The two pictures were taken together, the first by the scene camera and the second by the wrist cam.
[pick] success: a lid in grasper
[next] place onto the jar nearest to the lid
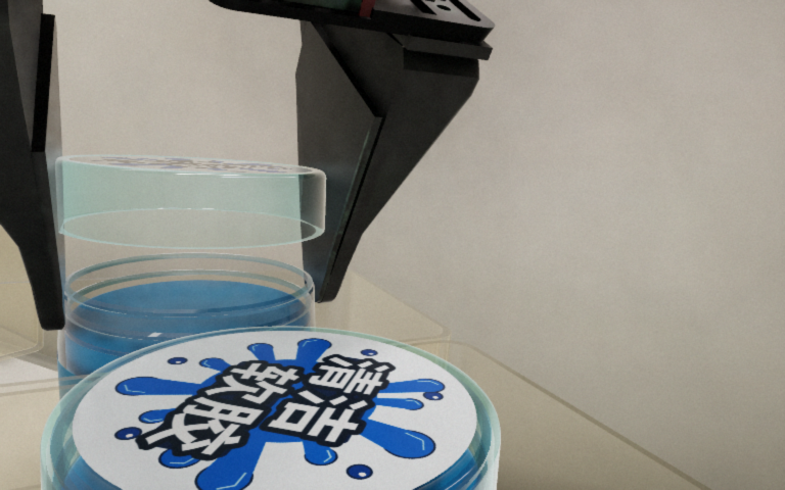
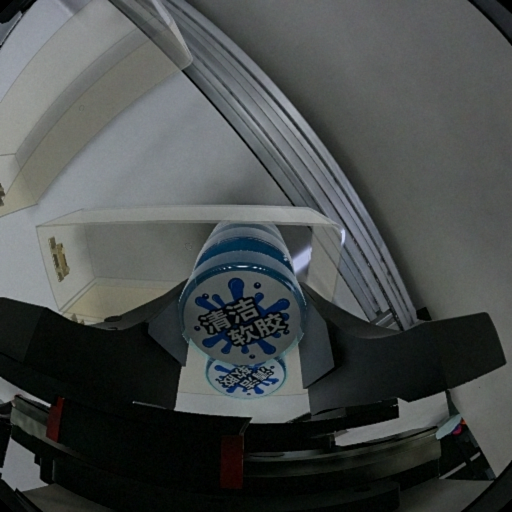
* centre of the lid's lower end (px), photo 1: [197, 225]
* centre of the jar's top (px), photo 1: [195, 276]
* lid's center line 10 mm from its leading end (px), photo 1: [198, 186]
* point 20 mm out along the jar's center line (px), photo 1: [195, 202]
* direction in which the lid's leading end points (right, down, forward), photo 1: [-0.07, 0.98, 0.17]
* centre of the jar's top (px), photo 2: [243, 289]
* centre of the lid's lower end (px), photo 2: [242, 307]
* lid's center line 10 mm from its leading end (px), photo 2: [242, 317]
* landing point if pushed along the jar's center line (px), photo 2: [243, 293]
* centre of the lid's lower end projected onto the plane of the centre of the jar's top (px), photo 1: [197, 279]
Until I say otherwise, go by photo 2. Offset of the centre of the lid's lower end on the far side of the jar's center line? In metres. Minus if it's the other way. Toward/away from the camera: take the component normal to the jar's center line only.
0.0031
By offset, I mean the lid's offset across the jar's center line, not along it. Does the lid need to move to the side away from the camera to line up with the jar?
No
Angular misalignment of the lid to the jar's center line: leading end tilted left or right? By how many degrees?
0°
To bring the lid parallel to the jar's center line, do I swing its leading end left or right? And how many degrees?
0°
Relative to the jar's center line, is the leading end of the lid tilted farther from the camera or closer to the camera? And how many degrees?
1° farther
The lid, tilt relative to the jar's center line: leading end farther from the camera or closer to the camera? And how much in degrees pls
1° farther
